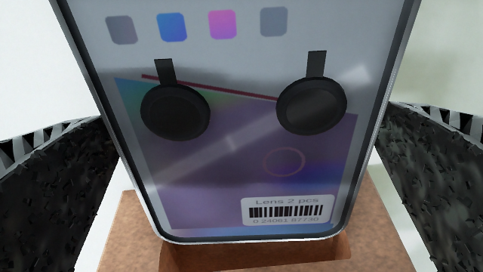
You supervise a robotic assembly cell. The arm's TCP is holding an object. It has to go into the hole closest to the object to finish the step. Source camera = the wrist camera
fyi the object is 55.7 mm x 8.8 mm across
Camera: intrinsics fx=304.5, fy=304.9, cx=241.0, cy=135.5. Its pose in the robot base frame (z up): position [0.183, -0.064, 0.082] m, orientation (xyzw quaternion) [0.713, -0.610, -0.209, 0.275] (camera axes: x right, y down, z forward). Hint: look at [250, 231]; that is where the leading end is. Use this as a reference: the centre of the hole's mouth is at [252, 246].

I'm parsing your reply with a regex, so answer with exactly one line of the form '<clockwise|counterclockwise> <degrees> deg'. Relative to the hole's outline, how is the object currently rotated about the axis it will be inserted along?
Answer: clockwise 2 deg
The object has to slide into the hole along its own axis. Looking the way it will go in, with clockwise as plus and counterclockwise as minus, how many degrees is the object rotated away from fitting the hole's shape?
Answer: +2°
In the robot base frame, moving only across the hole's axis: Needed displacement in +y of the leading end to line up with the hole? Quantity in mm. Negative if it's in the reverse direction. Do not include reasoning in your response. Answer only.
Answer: 0.1
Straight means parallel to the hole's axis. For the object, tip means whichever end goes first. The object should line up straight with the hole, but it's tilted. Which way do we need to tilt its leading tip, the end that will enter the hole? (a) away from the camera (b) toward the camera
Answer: b
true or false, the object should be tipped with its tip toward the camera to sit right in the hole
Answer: true
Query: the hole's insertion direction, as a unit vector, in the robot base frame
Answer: [-0.96, -0.28, 0.00]
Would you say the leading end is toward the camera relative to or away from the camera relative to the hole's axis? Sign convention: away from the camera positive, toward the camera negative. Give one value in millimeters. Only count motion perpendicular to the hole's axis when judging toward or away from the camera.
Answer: 0.1
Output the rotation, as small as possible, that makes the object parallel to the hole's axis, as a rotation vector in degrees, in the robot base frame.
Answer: [0, 1, 3]
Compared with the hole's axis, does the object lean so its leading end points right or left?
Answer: left
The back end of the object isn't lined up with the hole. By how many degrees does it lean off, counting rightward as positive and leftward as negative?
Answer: +3°
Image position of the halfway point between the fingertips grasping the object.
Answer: [242, 79]
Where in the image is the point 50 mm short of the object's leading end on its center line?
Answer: [242, 96]
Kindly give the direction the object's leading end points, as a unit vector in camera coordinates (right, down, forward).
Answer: [0.05, 0.74, 0.67]
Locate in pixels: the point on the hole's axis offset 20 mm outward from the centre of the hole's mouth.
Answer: [246, 209]
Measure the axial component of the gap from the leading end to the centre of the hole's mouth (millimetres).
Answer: 8.3 mm
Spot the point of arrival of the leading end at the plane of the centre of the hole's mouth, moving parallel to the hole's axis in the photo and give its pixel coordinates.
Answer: [252, 245]
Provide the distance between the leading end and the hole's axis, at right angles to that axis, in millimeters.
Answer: 0.2 mm
